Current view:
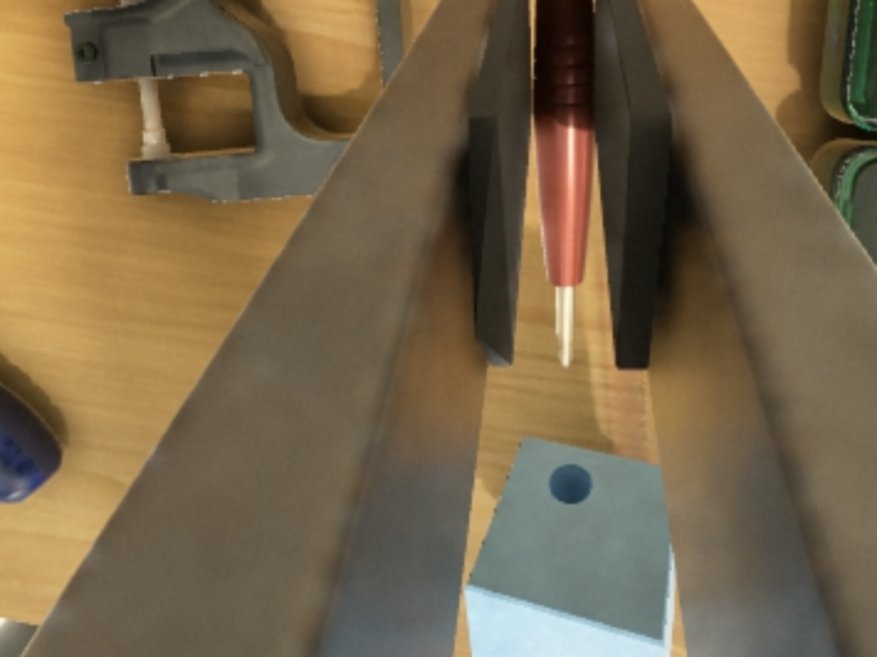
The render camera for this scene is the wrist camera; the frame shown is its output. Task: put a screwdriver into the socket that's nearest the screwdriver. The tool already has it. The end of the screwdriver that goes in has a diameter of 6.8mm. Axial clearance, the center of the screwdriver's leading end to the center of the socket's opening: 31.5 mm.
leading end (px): x=566, y=369
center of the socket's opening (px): x=570, y=483
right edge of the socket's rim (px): x=592, y=483
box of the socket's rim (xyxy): [548, 464, 592, 504]
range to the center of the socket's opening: 14.7 cm
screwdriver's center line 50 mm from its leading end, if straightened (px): x=557, y=111
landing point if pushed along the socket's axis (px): x=570, y=497
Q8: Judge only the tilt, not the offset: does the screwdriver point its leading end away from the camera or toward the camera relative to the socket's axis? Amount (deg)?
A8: toward, 1°
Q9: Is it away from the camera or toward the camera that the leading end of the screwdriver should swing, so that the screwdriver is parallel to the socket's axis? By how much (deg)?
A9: away, 1°
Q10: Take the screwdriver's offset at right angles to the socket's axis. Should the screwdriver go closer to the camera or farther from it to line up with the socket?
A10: Farther
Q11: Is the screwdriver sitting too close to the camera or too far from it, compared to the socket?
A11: Too close
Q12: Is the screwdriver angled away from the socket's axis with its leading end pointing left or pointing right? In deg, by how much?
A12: left, 1°
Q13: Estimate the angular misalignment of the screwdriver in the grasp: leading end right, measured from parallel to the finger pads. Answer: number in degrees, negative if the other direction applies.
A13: 0
